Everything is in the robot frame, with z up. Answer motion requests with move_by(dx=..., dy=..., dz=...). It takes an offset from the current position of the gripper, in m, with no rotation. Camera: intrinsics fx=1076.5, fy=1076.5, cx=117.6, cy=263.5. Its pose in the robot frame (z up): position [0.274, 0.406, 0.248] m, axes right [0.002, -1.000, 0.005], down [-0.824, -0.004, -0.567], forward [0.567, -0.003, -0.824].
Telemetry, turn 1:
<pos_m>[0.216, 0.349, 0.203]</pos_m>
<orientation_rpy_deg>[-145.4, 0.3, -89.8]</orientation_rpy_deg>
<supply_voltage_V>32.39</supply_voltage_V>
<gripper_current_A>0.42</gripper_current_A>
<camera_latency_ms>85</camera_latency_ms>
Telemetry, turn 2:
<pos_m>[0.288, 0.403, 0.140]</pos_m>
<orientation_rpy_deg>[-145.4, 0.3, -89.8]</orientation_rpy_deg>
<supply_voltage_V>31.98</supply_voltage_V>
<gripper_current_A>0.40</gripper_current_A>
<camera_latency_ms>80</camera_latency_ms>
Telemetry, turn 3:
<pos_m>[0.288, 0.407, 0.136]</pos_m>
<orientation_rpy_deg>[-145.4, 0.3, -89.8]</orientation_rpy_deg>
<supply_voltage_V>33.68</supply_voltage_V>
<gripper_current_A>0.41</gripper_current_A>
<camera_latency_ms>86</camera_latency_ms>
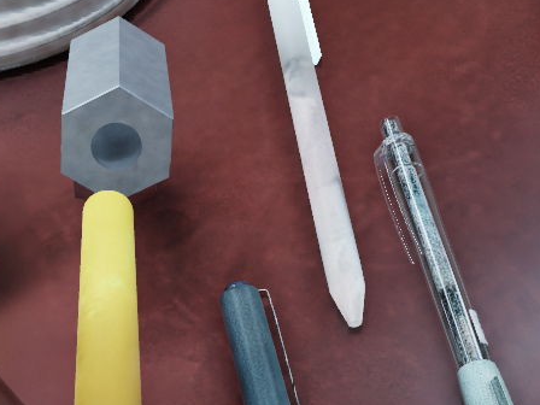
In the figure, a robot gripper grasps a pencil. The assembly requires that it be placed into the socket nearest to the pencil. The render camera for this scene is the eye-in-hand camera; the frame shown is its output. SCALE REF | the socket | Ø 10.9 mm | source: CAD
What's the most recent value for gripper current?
0.41 A
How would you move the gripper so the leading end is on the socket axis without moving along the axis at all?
move_by(dx=0.000, dy=-0.002, dz=0.000)
